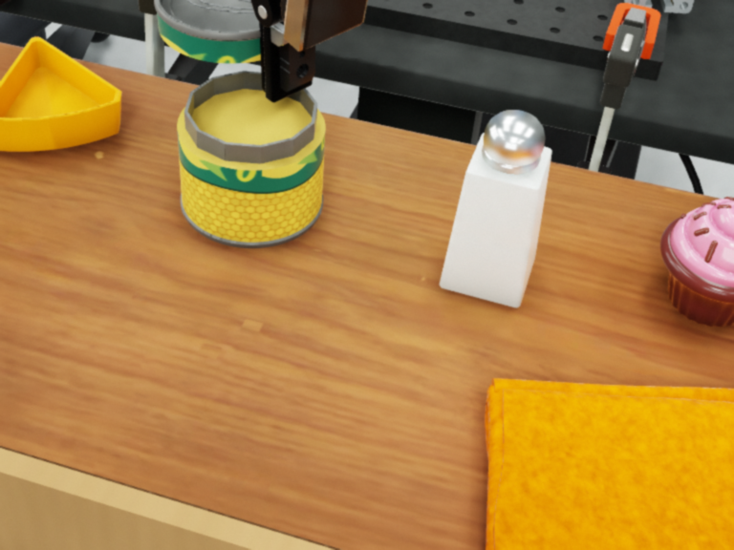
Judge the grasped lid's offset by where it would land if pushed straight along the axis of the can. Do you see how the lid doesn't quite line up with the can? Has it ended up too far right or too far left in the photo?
It's ended up too far left.
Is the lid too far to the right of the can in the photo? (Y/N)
N
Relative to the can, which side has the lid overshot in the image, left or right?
Left
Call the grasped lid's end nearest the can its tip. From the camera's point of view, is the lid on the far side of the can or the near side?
The far side
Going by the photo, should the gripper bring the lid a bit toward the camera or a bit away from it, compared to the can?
A bit toward the camera, 34.4 mm.
